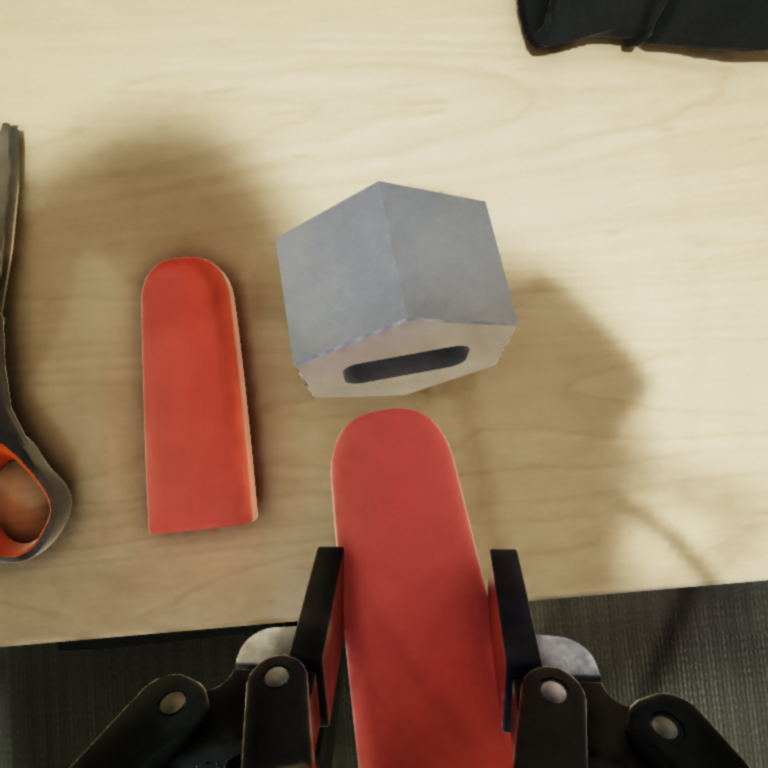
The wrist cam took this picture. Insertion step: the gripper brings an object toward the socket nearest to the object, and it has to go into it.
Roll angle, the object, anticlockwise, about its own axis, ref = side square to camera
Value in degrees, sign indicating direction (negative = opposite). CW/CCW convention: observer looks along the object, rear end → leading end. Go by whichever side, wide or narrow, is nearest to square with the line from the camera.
-8.8
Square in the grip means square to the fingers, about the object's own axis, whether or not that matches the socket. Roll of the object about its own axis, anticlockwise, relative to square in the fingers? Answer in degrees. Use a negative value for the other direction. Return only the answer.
-11.3
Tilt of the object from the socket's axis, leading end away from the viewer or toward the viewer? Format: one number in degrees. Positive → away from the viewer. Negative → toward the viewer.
-1.3
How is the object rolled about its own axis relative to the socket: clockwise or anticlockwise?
clockwise
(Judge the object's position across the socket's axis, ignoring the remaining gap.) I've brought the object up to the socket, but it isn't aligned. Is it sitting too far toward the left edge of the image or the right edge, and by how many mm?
The left edge, 9.9 mm
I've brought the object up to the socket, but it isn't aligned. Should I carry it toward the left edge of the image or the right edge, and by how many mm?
The right edge, 9.9 mm
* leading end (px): (382, 413)
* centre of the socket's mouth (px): (405, 365)
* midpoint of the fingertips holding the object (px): (416, 572)
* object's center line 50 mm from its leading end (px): (410, 584)
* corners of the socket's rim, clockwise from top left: (340, 367), (472, 343), (464, 364), (346, 385)
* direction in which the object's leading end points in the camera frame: [-0.16, -0.95, 0.25]
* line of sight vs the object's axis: 78.4 deg
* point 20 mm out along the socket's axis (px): (418, 427)
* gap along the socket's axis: 13.3 mm
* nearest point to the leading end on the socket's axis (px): (414, 406)
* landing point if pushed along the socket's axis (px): (374, 372)
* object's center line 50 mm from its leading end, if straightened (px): (414, 584)
